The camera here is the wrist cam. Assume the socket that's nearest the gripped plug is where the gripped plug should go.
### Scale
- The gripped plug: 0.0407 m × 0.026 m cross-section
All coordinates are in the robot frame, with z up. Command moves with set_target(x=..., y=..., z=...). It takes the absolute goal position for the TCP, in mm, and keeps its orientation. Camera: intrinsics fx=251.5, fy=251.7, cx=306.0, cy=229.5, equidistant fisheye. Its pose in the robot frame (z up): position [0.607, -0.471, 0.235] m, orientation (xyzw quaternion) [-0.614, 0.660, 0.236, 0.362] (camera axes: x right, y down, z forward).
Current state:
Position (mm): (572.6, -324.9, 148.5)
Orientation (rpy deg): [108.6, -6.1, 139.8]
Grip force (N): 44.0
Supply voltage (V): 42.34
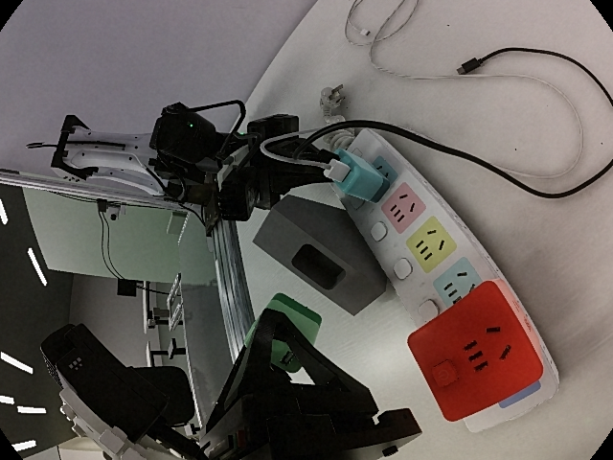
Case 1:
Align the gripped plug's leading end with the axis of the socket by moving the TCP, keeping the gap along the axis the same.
set_target(x=587.4, y=-340.5, z=152.6)
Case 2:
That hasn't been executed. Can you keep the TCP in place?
set_target(x=572.6, y=-324.9, z=148.5)
